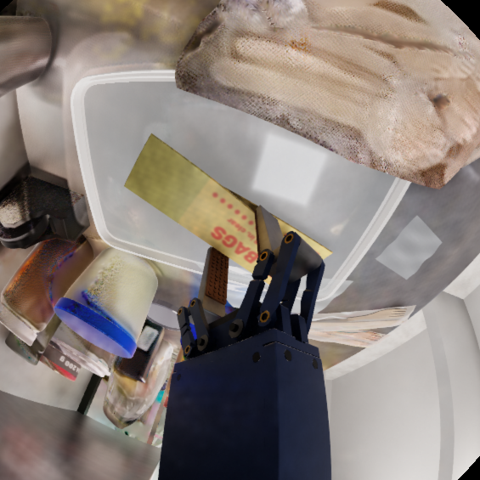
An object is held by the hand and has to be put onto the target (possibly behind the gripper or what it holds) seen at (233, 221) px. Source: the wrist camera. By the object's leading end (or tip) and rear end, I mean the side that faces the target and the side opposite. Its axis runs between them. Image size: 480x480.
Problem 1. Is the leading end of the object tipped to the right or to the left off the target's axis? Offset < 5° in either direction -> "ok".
left
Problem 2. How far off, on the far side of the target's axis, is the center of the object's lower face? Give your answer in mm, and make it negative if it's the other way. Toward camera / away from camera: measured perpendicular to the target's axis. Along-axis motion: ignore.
-2.6
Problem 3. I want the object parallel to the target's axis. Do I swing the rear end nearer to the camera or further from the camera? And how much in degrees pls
further, 4°
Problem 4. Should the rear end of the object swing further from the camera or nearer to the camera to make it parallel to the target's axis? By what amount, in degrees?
further, 4°
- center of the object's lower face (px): x=230, y=228
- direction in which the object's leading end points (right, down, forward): [0.06, -0.67, 0.74]
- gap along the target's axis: 14.1 mm
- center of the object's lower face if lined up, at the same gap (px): x=229, y=230
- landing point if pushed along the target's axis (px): x=234, y=219
